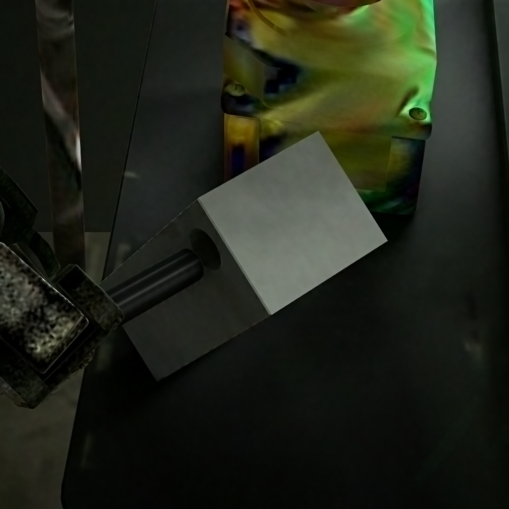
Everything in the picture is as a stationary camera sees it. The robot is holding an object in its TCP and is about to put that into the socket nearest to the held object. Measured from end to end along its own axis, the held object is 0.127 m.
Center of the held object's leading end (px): (194, 262)
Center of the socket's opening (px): (205, 249)
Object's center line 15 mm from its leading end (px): (155, 284)
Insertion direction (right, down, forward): [0.74, -0.45, 0.49]
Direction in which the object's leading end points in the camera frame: [0.74, -0.43, 0.52]
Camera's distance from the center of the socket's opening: 39.8 cm
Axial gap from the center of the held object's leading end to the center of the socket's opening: 3.9 mm
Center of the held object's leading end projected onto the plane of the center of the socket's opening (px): (204, 256)
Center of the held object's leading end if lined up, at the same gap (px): (195, 255)
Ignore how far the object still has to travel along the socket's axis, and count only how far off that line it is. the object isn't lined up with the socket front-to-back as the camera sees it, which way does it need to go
forward, toward the camera
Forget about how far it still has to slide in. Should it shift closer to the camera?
Yes
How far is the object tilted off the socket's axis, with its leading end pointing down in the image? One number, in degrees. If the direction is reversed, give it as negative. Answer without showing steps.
+0.8
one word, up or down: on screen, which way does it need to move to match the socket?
up
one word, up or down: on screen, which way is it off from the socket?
down
